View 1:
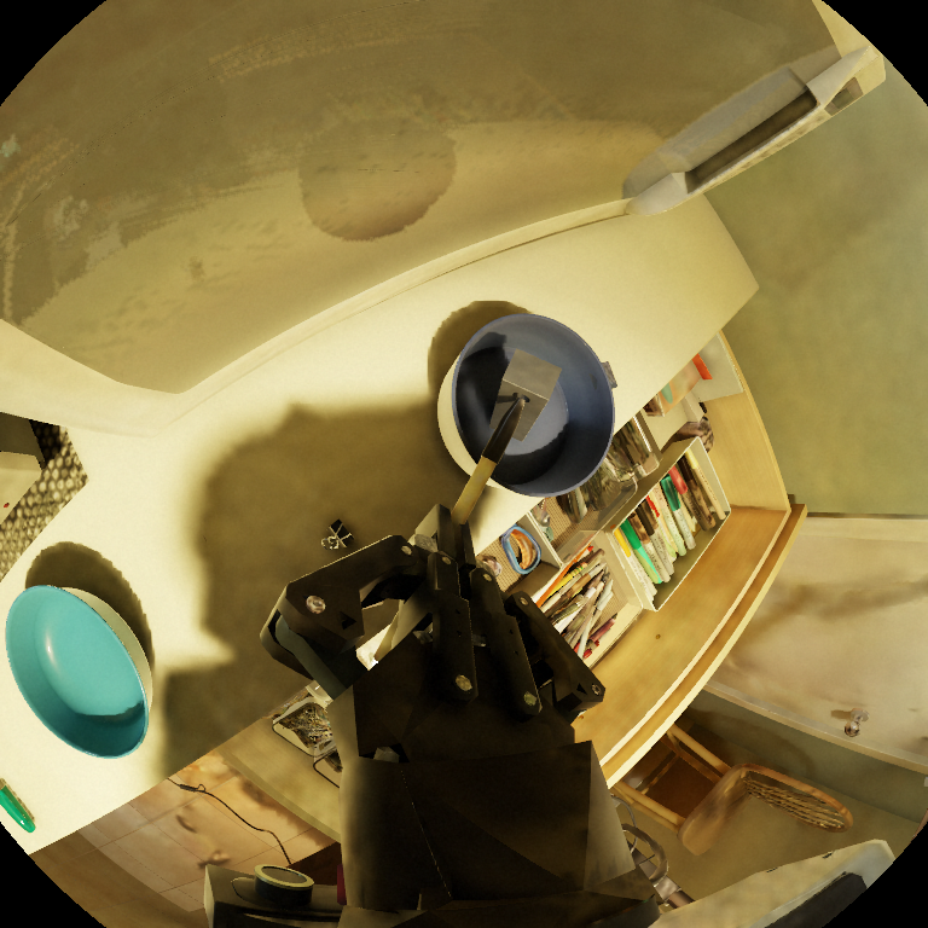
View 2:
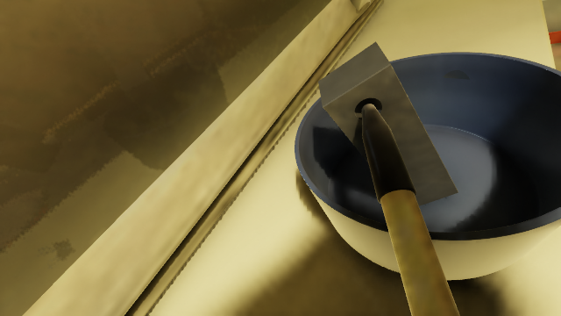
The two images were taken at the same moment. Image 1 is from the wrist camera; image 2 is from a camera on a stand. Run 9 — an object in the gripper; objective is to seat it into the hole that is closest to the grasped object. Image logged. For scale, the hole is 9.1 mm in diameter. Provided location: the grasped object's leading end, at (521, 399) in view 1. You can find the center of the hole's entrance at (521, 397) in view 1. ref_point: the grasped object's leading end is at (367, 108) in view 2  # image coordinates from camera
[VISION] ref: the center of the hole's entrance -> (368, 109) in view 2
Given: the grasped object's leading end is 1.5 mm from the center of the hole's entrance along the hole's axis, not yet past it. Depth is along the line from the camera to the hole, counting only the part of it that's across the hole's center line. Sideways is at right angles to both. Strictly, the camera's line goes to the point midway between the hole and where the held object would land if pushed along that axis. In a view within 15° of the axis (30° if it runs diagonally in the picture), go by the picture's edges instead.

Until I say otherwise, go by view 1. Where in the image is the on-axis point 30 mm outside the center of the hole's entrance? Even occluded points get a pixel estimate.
(497, 451)

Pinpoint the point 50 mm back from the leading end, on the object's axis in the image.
(473, 490)

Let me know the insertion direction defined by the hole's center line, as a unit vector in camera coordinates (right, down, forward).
[0.42, -0.89, 0.19]

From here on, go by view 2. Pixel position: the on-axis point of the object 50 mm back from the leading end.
(418, 265)

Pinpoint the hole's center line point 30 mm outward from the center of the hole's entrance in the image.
(394, 175)

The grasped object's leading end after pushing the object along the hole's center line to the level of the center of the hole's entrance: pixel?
(366, 105)

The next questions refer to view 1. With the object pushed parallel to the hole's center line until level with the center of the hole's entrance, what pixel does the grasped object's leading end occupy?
(522, 396)

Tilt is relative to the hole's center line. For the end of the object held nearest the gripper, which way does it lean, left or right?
left

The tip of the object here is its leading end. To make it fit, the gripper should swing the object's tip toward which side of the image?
Left

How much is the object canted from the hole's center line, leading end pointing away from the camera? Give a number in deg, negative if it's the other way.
-7

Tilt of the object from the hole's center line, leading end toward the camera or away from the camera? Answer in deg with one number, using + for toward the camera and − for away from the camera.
7

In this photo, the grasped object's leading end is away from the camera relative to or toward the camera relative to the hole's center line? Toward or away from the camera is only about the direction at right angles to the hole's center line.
toward

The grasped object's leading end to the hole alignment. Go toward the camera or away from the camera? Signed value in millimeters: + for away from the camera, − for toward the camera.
2

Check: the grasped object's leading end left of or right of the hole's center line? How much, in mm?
0 mm

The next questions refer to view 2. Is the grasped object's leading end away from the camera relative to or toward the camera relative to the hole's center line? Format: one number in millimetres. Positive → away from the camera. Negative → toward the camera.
-2

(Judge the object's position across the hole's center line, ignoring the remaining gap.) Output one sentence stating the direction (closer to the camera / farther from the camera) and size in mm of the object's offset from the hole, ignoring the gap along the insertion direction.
The object is 2 mm closer to the camera.
